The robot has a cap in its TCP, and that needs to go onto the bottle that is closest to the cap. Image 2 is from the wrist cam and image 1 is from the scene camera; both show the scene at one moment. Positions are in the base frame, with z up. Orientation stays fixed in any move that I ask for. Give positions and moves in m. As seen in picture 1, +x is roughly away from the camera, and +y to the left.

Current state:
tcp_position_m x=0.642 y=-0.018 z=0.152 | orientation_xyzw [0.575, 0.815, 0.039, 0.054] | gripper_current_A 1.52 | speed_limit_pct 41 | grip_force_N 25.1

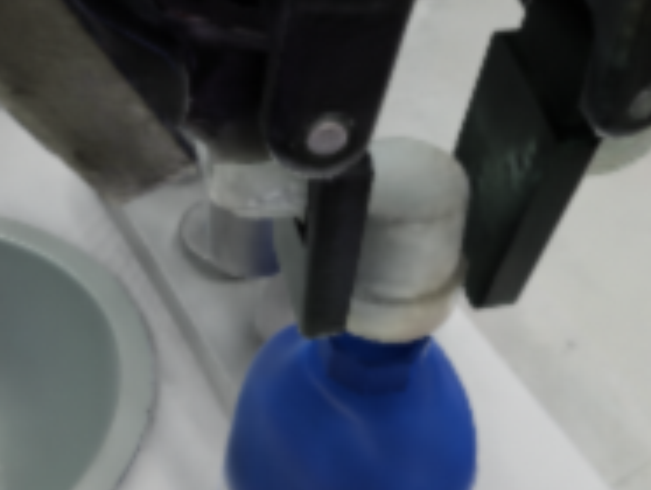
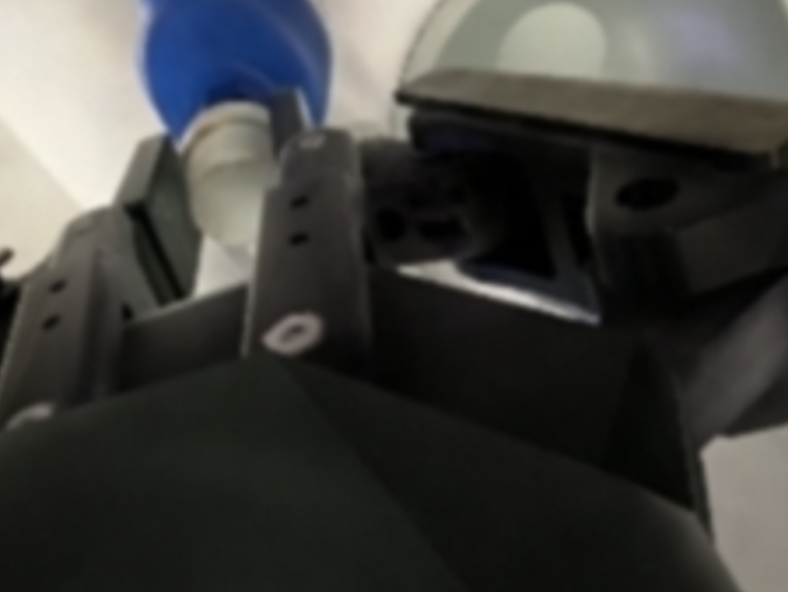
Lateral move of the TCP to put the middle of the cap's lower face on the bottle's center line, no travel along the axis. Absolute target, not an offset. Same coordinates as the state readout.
x=0.643 y=-0.018 z=0.152
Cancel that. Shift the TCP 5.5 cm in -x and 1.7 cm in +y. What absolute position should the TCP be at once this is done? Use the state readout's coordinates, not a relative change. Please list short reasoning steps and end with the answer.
Now at x=0.642 y=-0.018 z=0.152
Move by x=-0.055 y=0.017 z=0.000
x: 0.642 - 0.055 = 0.587
y: -0.018 + 0.017 = -0.001
z: 0.152 + 0.000 = 0.152
Answer: x=0.587 y=-0.001 z=0.152
